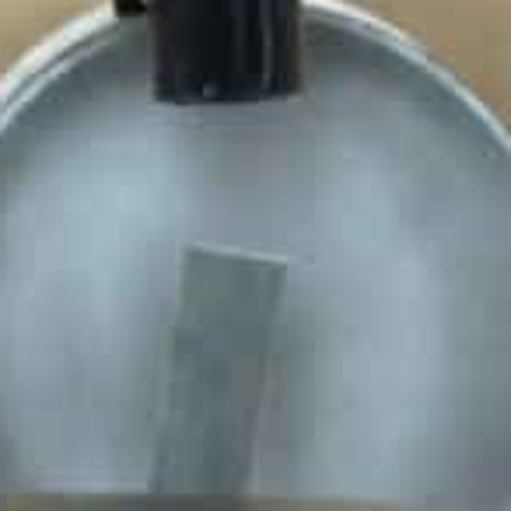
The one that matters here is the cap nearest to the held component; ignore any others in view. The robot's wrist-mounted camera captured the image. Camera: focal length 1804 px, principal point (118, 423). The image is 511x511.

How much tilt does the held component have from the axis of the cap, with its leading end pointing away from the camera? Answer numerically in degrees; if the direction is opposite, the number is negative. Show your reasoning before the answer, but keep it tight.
If it were straight, the held component would be seen about 93° from end-on
It's seen about 93° from end-on
Its rear end leans 93 - 93 = 0°
=> 0
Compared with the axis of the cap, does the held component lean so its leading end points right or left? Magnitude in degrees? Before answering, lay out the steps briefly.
Leading end at (236, 252)
10 mm back along its center line: (218, 367)
If it were straight, that would be at (242, 369)
The difference has a component of 23.8 px left
At about 11.61 px/mm, that's 23.8 / 11.61 = 2.0 mm
Its rear end leans asin(2.0 / 10) = 12° that way, so its leading end points right
=> Right, 12°
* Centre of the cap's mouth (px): (229, 100)
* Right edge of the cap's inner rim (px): (291, 96)
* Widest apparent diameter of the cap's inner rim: 121 px
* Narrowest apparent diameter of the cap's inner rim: 5 px
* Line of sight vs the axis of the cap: 88°
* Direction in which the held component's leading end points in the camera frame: [0.15, -0.98, -0.16]
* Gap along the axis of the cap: 12.9 mm
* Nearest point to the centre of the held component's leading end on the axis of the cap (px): (237, 252)
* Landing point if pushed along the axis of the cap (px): (229, 100)
